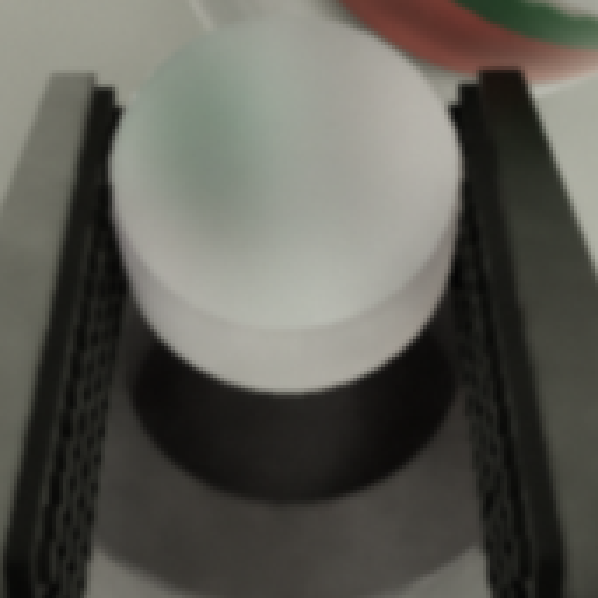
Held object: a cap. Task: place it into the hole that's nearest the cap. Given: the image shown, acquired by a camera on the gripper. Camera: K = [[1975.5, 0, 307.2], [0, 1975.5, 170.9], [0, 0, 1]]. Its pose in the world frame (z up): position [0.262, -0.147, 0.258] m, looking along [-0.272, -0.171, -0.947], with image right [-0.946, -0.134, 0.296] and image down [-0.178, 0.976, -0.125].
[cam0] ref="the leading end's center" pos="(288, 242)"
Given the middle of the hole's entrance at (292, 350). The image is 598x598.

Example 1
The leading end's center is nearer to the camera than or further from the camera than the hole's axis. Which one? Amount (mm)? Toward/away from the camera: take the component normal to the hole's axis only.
Further, 1.9 mm
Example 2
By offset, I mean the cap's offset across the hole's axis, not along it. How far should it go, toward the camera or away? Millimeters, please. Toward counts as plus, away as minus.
+1.9 mm
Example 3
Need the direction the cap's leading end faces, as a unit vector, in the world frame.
[-0.32, 0.25, -0.91]
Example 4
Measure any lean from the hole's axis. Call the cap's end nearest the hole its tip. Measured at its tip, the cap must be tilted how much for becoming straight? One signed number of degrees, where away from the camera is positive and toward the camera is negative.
-12°
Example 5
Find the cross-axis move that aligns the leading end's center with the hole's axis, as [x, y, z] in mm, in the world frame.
[0.0, 1.7, 0.9]
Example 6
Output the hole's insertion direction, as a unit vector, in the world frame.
[-0.34, 0.44, -0.83]
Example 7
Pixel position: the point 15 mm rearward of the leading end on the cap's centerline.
(286, 181)
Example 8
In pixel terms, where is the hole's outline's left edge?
(123, 358)
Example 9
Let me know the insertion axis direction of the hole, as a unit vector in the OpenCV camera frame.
[0.02, 0.59, 0.81]
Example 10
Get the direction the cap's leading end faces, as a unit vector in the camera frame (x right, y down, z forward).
[0.00, 0.42, 0.91]
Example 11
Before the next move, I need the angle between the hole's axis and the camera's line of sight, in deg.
31°
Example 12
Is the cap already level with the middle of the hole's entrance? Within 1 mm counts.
No
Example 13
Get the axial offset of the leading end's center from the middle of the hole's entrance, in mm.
17.9 mm
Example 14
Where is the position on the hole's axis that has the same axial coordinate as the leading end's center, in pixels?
(288, 258)
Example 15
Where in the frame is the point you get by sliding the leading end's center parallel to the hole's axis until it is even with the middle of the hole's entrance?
(292, 335)
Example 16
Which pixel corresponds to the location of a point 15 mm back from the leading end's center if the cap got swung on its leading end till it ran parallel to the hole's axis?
(284, 154)
